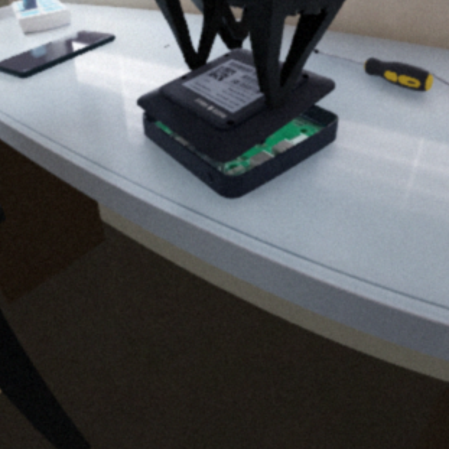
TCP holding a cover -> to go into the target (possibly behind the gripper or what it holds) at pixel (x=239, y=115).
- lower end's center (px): (233, 97)
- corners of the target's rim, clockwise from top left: (139, 112), (243, 75), (341, 116), (231, 179)
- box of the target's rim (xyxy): [139, 75, 341, 179]
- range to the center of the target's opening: 29.0 cm
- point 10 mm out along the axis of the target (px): (239, 103)
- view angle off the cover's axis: 59 deg
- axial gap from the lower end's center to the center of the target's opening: 16.3 mm
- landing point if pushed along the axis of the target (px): (233, 118)
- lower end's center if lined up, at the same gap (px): (239, 95)
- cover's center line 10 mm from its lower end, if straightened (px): (233, 84)

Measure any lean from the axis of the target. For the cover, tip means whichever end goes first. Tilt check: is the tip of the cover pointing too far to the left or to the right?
right

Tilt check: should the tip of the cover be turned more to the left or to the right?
left

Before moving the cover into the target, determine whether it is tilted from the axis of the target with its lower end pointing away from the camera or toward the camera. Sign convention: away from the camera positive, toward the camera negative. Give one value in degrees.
6

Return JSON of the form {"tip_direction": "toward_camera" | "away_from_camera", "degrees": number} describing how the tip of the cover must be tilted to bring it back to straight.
{"tip_direction": "toward_camera", "degrees": 6}
